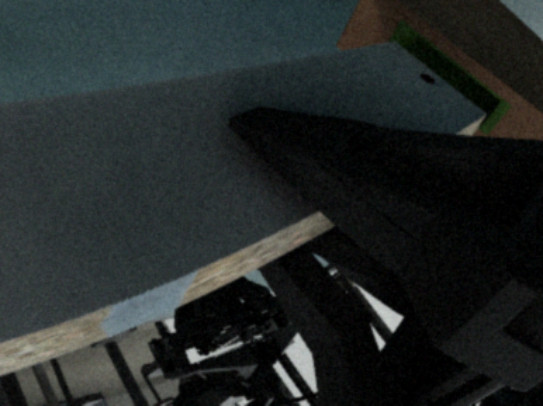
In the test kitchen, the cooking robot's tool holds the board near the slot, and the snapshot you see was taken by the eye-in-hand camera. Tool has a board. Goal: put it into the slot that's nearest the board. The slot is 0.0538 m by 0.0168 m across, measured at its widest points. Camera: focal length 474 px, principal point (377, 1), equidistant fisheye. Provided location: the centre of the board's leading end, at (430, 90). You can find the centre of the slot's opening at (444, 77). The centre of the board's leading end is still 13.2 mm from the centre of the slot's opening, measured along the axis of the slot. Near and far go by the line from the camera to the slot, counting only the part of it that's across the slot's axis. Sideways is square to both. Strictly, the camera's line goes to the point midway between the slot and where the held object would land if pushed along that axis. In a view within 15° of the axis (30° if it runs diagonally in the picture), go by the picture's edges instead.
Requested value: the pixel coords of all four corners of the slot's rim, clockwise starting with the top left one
(407, 27), (501, 101), (480, 127), (391, 54)
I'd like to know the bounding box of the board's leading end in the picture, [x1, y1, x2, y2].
[380, 40, 487, 141]
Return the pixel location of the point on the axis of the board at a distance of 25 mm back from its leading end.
(399, 102)
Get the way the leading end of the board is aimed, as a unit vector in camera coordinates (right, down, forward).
[0.58, -0.03, 0.82]
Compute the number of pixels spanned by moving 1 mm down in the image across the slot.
2.2
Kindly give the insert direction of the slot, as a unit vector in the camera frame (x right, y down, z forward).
[0.51, -0.19, 0.84]
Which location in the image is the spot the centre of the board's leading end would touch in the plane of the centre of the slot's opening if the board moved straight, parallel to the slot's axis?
(442, 80)
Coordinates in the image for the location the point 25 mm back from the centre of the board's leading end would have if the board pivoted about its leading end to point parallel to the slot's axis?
(403, 112)
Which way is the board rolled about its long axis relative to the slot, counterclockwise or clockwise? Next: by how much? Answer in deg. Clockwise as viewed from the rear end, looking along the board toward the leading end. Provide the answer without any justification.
4 deg counterclockwise
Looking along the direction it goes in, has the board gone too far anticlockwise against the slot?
Yes
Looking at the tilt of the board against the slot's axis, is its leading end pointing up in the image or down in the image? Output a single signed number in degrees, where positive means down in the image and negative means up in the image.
+9
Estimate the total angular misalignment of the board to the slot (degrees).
10
